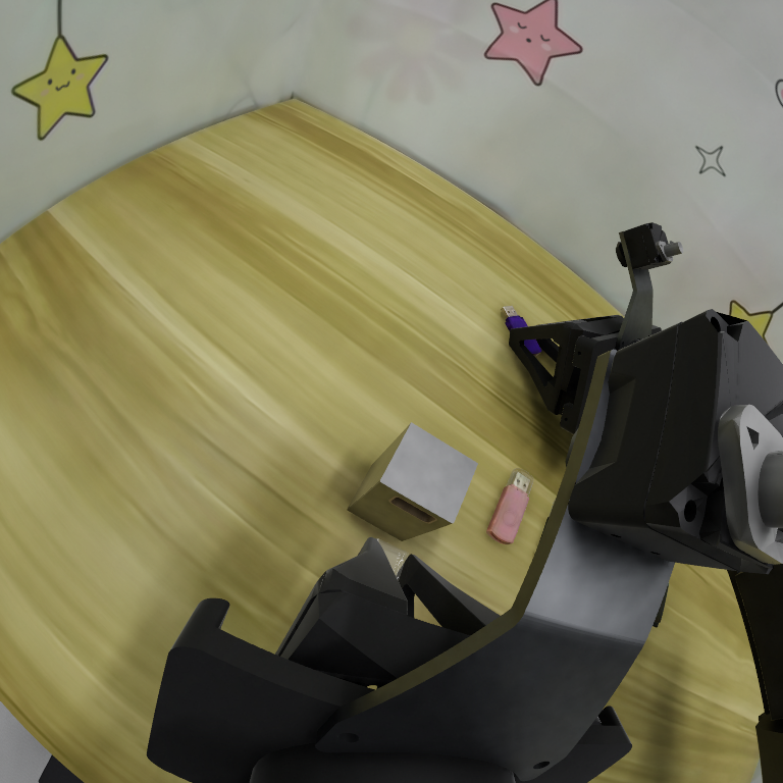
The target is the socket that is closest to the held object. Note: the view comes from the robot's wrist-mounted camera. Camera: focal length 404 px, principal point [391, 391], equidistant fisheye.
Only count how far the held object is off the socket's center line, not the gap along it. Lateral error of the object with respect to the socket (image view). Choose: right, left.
Left
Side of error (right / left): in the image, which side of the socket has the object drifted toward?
Left
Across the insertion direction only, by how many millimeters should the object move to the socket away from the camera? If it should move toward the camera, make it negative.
+6 mm
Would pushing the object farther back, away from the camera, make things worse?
No
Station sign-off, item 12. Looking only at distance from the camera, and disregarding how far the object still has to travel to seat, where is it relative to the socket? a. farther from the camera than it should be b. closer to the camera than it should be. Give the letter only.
b
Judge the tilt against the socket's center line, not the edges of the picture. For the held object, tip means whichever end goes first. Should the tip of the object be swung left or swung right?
It should be swung right.
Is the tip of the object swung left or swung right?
It's swung left.
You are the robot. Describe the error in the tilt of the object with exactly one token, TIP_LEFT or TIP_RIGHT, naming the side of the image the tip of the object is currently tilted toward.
TIP_LEFT
